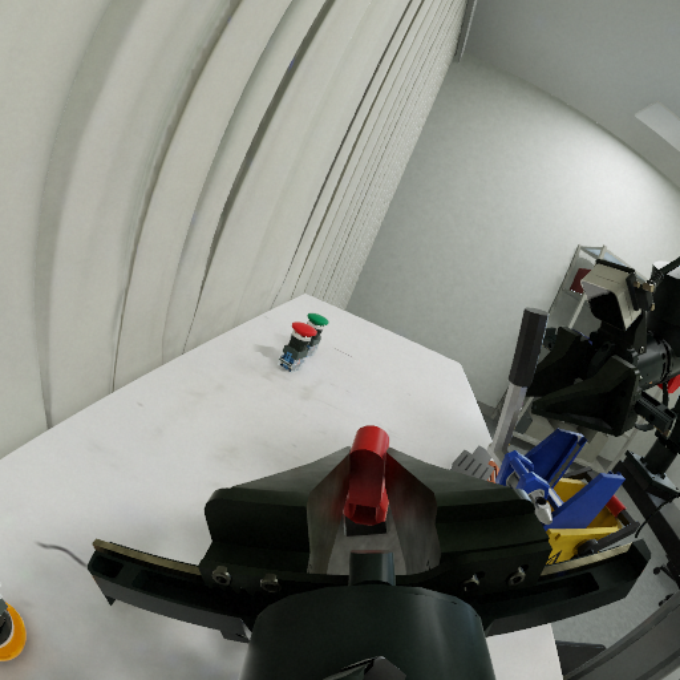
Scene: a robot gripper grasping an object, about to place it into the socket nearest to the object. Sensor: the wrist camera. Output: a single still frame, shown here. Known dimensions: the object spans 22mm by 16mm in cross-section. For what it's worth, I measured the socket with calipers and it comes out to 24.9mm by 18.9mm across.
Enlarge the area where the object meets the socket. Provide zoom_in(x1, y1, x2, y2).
zoom_in(260, 400, 430, 570)
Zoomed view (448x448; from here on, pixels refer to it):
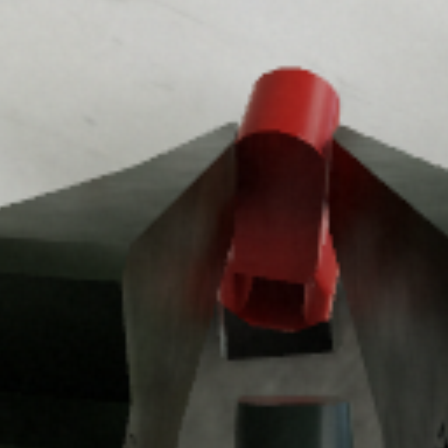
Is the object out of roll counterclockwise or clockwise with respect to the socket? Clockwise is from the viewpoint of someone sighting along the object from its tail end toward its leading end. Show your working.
Across its leading end, its midline runs from [250, 296] to [308, 306]
Matched to the socket, that would run from [250, 302] to [309, 299]
So it's rolled about 16° clockwise
Answer: clockwise
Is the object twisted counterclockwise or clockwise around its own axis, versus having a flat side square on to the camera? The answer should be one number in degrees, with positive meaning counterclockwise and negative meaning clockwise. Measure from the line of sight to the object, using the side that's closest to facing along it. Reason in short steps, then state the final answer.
Across its leading end, its midline runs from [250, 296] to [308, 306]
Square to the camera, that would run from [250, 300] to [309, 302]
So it's rolled about 9° clockwise
Answer: -9
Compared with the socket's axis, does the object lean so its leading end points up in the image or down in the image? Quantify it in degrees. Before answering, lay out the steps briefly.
Leading end at [279, 301]
50 mm back along its center line: [287, 135]
If it were straight, that would be at [281, 237]
The difference has a component of 108.8 px up in the image
At about 5.67 px/mm, that's 108.8 / 5.67 = 19.2 mm
Its tail end leans asin(19.2 / 50) = 23° that way, so its leading end points down in the image
Answer: 23° down
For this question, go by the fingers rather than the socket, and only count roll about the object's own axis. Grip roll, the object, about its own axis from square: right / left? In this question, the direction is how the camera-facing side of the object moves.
left
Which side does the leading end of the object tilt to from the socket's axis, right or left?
left
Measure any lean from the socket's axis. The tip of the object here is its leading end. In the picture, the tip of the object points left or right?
left
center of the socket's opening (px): [279, 313]
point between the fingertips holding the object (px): [282, 137]
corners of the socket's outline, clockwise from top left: [216, 275], [334, 265], [343, 350], [221, 360]
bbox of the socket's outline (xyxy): [216, 265, 343, 360]
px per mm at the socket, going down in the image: 4.5
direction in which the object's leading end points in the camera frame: [0.02, 0.89, 0.46]
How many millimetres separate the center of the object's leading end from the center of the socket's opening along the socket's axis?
Unclear when looking along the axis: roughly 0 to 10 mm. A look from the side would help.
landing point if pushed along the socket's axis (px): [279, 304]
